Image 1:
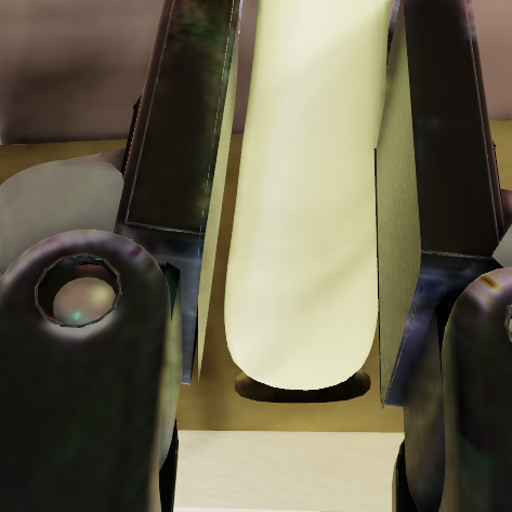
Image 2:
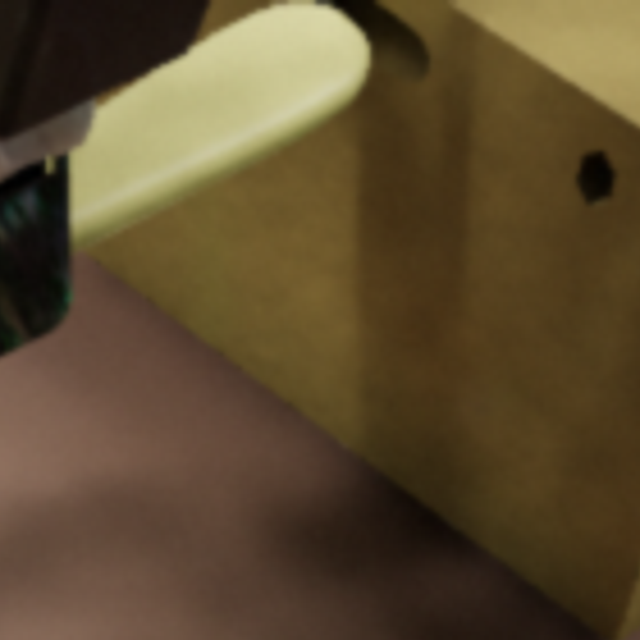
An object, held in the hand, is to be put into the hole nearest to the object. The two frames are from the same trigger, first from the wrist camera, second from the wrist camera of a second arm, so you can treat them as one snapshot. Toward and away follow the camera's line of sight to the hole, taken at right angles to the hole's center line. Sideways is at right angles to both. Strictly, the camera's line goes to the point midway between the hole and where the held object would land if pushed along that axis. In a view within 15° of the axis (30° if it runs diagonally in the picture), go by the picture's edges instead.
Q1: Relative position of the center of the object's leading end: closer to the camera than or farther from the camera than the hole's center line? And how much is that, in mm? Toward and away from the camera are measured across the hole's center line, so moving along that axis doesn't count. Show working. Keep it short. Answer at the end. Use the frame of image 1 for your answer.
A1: Image 1: leading end at [294, 382], hole at [301, 383]
Image 2: leading end at [354, 30], hole at [370, 30]
Let g be the gap along the axis, d the offset away from image 1's camera, and s the offset to the right in image 1
s ≈ -1.1 mm
In image 1 it looks 0.3 mm out along the axis: 0.4 g + 0.92 d + 0.01 s = 0.3
In image 2 it looks 2.1 mm out along the axis: 0.72 g + 0.28 d + 0.64 s = 2.1
Solving: g = 4.5 mm, d = -1.6 mm
So: Closer, 1.6 mm

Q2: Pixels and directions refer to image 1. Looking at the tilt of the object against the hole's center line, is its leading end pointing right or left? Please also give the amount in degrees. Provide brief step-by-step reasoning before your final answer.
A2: Leading end at [294, 382]
50 mm back along its center line: [313, 185]
If it were straight, that would be at [249, 217]
The difference has a component of 70.4 px right
At about 7.97 px/mm, that's 70.4 / 7.97 = 8.8 mm
Its tail end leans asin(8.8 / 50) = 10° that way, so its leading end points left
So: Left, 10 degrees

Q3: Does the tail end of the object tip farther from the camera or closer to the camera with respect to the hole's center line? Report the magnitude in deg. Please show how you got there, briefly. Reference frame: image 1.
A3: Leading end at [294, 382]
50 mm back along its center line: [313, 185]
If it were straight, that would be at [249, 217]
The difference has a component of 19.0 px farther from the camera
At about 6.54 px/mm, that's 19.0 / 6.54 = 2.9 mm
Its tail end leans asin(2.9 / 50) = 3° that way, so its leading end points closer to the camera
So: Farther, 3 degrees

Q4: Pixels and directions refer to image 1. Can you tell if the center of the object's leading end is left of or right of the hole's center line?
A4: Left
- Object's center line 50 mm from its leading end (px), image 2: [71, 190]
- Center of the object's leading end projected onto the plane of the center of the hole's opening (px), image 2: [376, 17]
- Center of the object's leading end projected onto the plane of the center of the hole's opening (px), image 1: [297, 393]

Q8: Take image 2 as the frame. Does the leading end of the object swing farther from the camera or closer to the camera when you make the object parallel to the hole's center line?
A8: Farther
